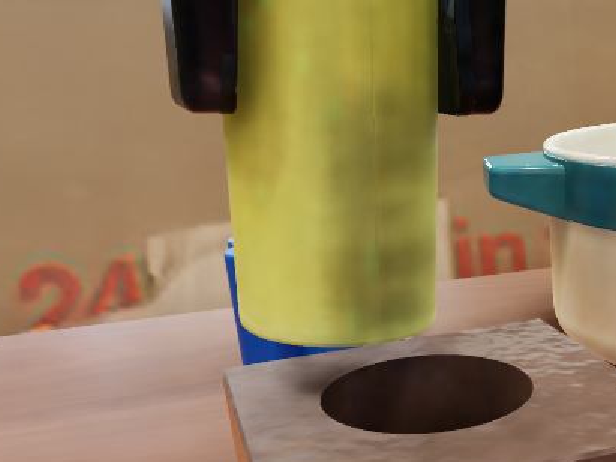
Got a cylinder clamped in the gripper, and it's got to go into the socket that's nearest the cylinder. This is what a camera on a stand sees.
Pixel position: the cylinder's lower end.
(339, 319)

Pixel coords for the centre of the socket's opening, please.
(427, 389)

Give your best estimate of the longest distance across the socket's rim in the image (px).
213

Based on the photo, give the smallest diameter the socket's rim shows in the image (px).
78

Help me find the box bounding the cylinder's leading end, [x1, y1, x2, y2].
[240, 295, 435, 348]

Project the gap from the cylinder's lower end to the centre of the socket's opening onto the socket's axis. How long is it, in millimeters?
9 mm

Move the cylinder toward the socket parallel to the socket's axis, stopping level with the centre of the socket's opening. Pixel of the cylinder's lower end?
(346, 375)

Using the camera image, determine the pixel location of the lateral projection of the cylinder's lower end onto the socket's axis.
(422, 331)

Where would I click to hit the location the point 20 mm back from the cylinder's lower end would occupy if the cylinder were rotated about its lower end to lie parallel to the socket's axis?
(323, 186)

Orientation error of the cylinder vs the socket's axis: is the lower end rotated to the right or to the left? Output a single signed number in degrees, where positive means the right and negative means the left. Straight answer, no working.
-4

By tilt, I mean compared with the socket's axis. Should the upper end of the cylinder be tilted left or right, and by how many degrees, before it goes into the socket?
Left, 4 degrees

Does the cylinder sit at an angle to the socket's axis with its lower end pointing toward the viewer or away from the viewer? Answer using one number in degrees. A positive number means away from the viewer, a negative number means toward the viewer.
-1

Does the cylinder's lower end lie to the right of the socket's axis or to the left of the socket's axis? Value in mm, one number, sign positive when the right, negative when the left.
-12

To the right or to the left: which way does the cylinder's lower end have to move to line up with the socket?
right

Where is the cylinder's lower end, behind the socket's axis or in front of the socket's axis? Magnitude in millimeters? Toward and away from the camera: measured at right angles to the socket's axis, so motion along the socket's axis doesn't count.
10 mm behind
